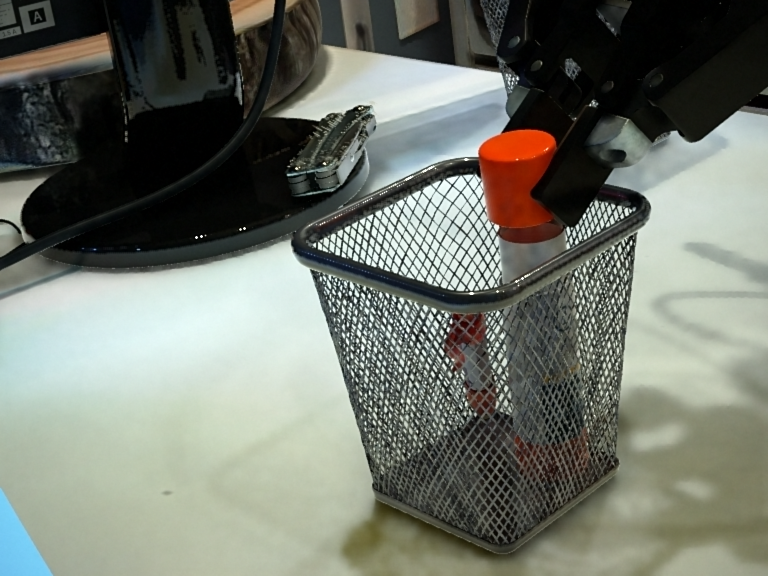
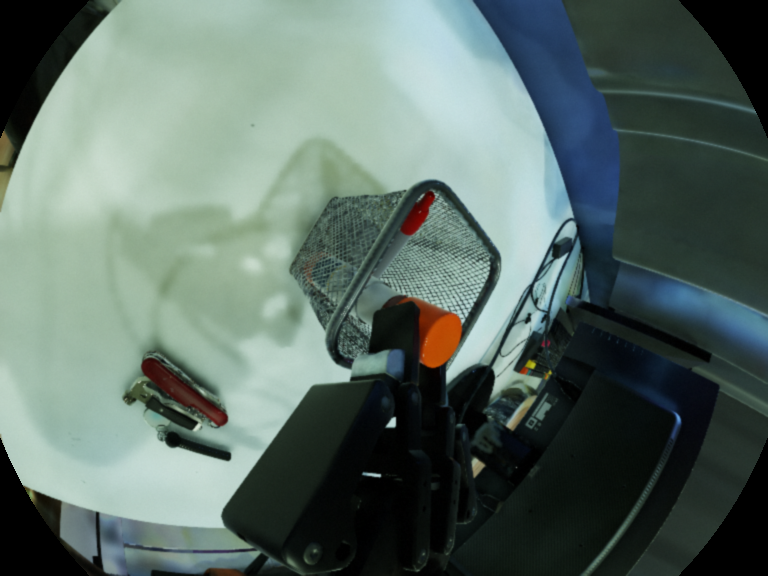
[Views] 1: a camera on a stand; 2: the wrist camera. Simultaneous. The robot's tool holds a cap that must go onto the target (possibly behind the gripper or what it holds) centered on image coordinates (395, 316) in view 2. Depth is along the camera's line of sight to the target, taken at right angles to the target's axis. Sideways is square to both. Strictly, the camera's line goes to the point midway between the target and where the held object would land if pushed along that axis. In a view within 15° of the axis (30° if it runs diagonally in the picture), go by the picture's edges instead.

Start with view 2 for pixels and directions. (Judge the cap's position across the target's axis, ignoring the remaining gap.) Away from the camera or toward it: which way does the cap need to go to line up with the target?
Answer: toward
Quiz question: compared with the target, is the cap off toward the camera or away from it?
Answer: Away from it
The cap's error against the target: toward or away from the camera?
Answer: Away
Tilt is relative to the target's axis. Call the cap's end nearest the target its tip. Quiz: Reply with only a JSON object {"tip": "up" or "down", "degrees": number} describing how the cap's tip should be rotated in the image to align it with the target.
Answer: {"tip": "up", "degrees": 4}
